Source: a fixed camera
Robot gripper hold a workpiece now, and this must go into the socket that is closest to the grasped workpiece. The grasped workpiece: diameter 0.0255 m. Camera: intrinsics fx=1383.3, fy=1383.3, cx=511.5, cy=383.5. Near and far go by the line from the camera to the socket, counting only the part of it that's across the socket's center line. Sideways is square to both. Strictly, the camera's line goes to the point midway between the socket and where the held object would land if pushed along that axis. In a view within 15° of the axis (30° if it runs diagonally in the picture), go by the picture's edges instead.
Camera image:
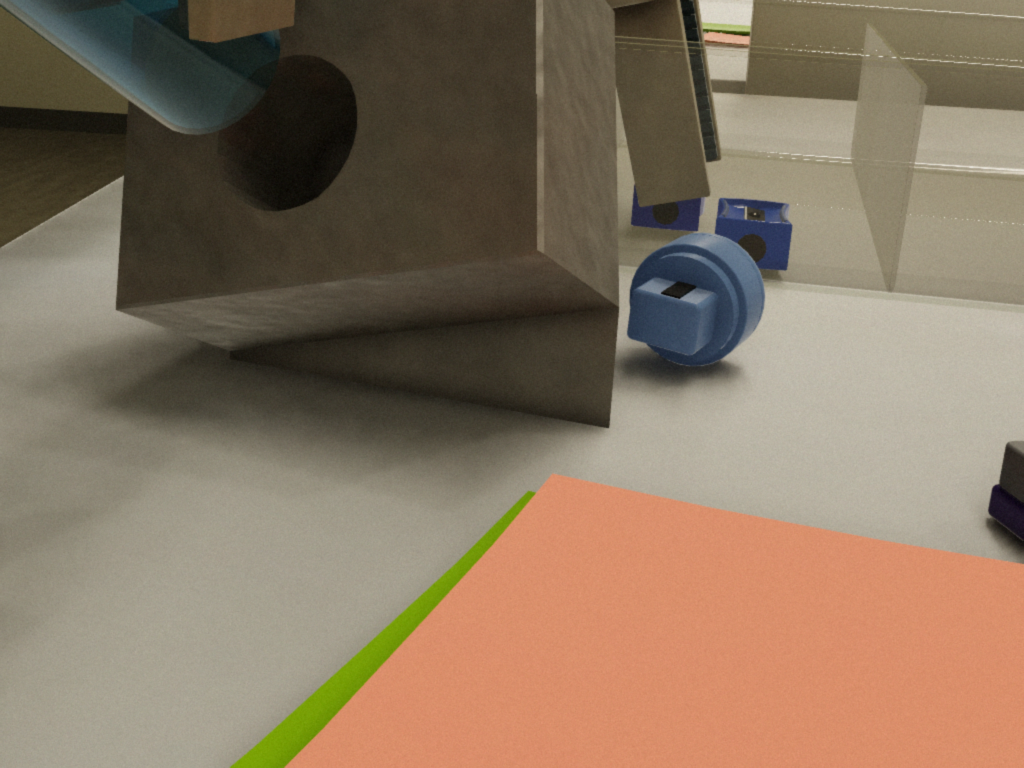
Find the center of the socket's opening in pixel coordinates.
(285, 132)
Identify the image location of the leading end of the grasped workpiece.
(208, 58)
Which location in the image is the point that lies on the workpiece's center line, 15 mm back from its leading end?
(156, 16)
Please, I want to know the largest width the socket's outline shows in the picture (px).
165 px
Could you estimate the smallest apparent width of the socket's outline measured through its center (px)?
129 px
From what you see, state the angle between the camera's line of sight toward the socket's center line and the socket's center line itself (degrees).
40°
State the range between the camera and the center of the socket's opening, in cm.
24.7 cm
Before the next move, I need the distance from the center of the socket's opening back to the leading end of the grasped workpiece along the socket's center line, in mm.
23 mm
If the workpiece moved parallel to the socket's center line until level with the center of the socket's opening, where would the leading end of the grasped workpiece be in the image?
(286, 110)
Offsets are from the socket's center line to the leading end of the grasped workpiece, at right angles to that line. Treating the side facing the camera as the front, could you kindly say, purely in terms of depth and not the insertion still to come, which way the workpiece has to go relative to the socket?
Toward the front
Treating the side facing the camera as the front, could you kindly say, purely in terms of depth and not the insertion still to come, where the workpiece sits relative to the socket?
Behind it
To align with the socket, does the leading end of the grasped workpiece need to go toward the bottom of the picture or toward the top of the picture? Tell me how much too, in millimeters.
down, 3 mm
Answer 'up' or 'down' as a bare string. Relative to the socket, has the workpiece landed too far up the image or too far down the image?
up
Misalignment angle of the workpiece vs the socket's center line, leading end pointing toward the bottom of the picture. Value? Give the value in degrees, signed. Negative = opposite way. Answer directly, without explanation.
3
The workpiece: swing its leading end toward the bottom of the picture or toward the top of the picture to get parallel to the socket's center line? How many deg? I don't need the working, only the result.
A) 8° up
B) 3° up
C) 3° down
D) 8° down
B
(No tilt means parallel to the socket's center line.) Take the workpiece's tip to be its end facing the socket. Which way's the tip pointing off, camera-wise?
Away from the camera.
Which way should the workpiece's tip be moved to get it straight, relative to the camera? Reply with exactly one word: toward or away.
toward
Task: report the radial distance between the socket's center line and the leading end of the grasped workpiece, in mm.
4 mm
